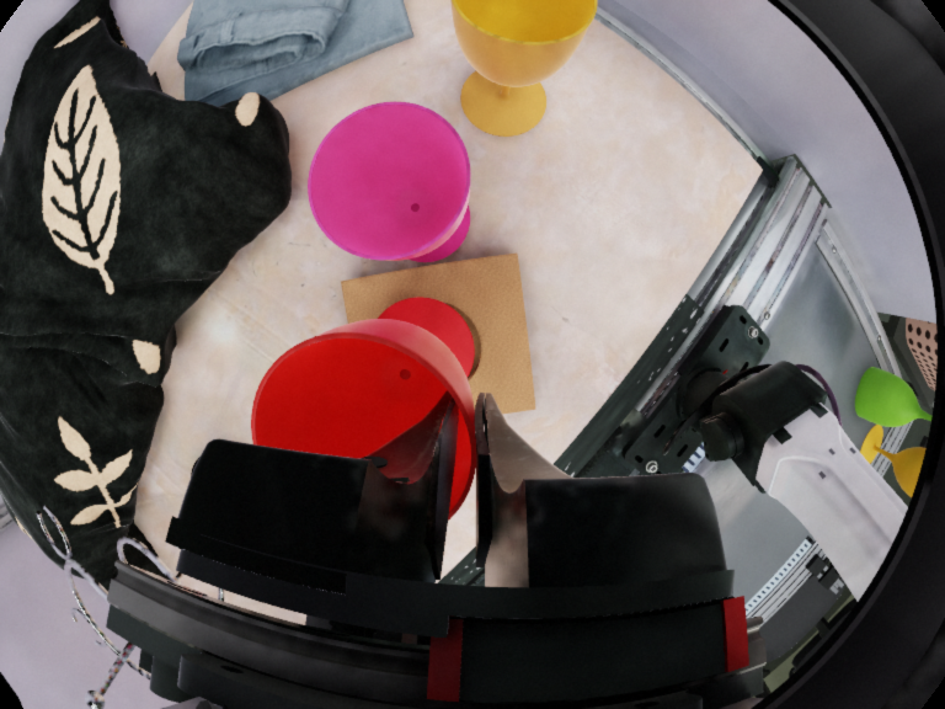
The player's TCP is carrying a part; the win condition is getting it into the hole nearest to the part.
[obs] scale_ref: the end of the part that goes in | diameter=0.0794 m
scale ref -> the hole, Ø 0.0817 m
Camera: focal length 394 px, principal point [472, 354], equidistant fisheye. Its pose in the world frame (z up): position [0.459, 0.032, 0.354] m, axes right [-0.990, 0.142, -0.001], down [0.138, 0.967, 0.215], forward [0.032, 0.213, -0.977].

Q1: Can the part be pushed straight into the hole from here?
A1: No. Move the part 5 mm to the right and 7 mm toward the bottom of the picture. Then push it straight in.

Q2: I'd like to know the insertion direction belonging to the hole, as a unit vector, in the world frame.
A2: [0.00, 0.00, -1.00]

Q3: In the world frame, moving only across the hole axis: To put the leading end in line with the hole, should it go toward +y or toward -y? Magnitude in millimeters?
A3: +y, 8 mm

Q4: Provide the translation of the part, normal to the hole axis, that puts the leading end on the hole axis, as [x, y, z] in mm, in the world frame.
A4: [-3.7, 7.9, 0.0]

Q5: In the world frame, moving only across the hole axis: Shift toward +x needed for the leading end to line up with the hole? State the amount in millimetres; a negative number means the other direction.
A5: -4

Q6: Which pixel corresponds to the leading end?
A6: [420, 351]

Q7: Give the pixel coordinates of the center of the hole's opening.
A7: [432, 349]

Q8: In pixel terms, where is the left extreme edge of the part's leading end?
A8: [368, 351]

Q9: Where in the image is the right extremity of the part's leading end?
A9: [474, 351]

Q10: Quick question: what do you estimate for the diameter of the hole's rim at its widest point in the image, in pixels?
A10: 97 px

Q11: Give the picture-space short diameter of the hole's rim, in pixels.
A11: 94 px

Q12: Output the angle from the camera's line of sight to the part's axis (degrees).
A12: 15 deg

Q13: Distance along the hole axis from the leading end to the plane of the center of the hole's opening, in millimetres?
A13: Unclear when looking along the axis: probably 28 to 62 mm. A look from the side would settle it.

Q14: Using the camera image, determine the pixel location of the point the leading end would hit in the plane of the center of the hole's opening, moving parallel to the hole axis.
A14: [426, 341]

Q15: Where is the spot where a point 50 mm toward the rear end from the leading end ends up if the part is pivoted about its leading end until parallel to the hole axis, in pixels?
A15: [409, 368]

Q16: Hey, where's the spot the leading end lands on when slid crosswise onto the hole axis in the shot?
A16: [427, 360]
